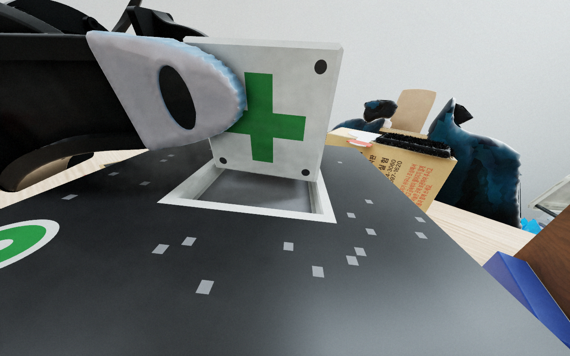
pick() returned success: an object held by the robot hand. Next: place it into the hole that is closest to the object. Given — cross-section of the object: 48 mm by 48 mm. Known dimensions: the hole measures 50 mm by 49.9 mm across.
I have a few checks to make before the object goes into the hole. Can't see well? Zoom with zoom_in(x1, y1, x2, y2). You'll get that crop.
zoom_in(100, 20, 410, 330)
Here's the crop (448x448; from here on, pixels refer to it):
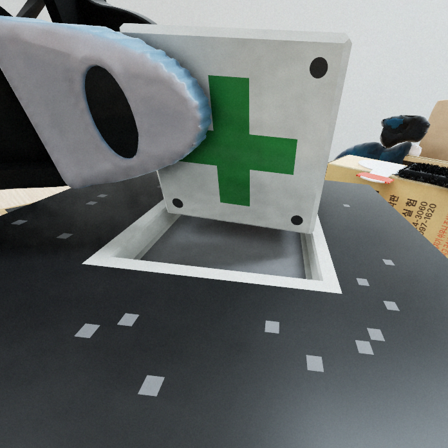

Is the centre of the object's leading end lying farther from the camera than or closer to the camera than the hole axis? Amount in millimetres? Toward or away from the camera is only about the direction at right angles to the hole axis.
19.3 mm farther

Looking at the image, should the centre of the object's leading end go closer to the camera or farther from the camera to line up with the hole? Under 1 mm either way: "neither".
Closer

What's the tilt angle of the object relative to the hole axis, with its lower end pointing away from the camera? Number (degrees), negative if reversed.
11

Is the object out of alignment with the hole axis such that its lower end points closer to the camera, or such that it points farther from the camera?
Farther

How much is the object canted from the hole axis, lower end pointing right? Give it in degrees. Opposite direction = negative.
4

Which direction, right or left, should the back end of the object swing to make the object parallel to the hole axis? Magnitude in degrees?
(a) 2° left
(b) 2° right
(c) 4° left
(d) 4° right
d

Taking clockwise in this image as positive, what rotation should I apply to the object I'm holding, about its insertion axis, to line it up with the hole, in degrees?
-7°
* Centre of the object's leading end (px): [253, 189]
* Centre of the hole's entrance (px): [234, 221]
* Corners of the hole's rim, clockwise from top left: [111, 255], [186, 189], [304, 202], [321, 279]
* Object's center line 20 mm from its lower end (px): [254, 137]
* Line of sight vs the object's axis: 61°
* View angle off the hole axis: 64°
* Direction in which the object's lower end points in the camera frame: [-0.04, 0.78, 0.62]
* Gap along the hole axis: 5.0 mm
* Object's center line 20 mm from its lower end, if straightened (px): [257, 135]
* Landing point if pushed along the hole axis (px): [253, 201]
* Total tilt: 11°
